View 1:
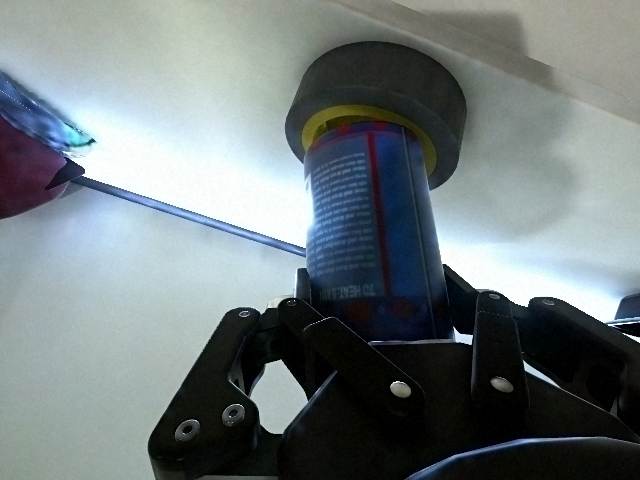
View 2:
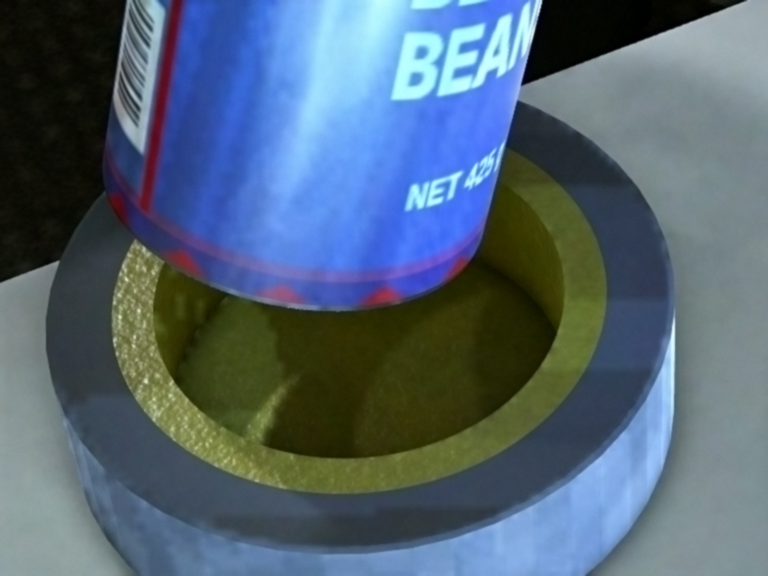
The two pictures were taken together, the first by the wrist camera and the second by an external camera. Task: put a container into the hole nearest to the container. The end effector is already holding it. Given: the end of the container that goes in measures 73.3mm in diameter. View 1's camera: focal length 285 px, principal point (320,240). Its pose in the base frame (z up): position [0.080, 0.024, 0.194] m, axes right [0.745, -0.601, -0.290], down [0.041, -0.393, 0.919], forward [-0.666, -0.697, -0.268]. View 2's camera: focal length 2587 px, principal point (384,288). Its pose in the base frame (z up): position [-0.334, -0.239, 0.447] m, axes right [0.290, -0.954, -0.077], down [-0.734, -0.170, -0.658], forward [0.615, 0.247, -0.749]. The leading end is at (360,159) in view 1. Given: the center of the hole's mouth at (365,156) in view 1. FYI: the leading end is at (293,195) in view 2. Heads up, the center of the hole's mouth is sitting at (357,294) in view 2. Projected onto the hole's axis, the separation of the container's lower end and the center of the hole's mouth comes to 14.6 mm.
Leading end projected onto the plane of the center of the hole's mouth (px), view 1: (366,141)
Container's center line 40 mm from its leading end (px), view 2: (329,16)
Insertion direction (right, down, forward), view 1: [0.29, -0.92, 0.27]
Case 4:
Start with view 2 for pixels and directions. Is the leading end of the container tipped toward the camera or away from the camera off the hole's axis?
Toward
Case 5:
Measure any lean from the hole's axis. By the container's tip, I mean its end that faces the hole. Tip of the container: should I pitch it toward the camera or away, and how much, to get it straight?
Away, 10.6°
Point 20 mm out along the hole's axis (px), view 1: (358,180)
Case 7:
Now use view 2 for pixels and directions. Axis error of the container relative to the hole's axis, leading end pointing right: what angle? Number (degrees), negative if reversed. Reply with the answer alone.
-16.2
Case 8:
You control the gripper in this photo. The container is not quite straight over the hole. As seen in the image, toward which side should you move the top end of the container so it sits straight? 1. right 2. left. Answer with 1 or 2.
2
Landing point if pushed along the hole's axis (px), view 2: (301,247)
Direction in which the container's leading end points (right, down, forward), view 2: [-0.18, 0.79, 0.58]
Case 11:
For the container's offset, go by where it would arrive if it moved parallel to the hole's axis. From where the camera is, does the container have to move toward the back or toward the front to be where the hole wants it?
front
